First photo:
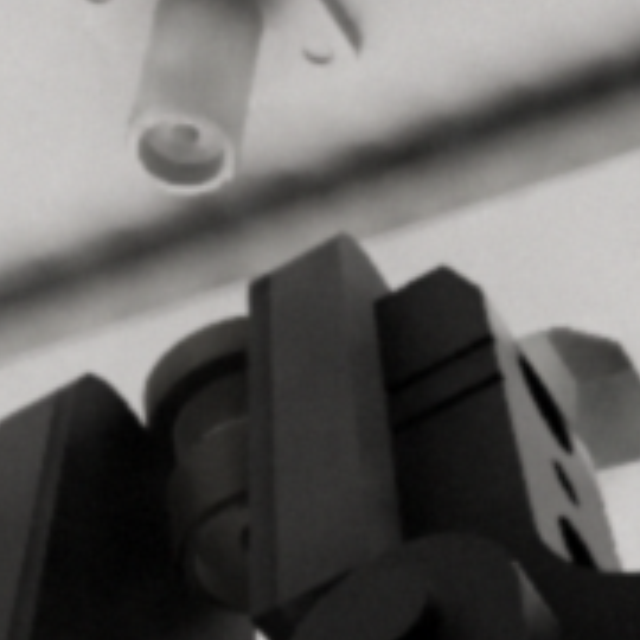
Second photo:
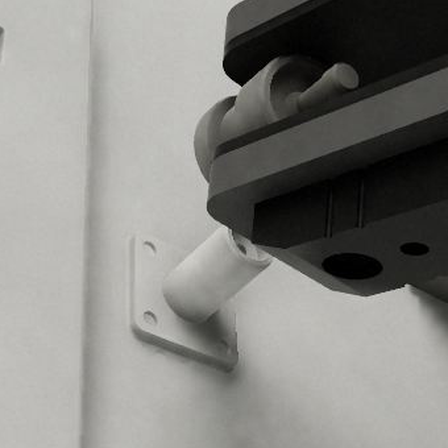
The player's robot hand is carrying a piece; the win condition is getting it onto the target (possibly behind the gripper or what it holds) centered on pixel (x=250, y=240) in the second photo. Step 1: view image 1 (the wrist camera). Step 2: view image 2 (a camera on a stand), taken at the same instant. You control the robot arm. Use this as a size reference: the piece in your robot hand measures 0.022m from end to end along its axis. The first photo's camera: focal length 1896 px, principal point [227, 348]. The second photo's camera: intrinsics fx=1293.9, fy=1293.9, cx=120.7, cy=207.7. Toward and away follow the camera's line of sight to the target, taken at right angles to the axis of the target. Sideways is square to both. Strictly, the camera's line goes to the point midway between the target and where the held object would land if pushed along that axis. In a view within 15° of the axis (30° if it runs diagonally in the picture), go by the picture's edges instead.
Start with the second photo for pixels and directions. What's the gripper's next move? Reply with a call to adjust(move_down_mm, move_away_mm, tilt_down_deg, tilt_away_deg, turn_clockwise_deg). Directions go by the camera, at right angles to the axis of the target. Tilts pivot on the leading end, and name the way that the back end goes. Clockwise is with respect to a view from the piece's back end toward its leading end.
adjust(8.5, 7.2, -4, 15, 0)
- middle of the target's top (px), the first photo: [181, 154]
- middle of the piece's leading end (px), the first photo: [248, 386]
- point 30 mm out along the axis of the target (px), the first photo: [111, 487]
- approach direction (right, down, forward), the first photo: [0.12, -0.74, 0.66]
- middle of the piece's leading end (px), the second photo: [243, 158]
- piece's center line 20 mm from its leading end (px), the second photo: [336, 85]
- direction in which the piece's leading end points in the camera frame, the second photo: [-0.44, 0.38, 0.81]
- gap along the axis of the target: 13.2 mm
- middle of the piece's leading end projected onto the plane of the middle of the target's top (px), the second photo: [183, 215]
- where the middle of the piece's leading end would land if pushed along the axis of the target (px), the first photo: [268, 253]
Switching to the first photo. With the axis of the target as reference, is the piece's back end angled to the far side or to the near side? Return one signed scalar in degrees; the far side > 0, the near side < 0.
-5
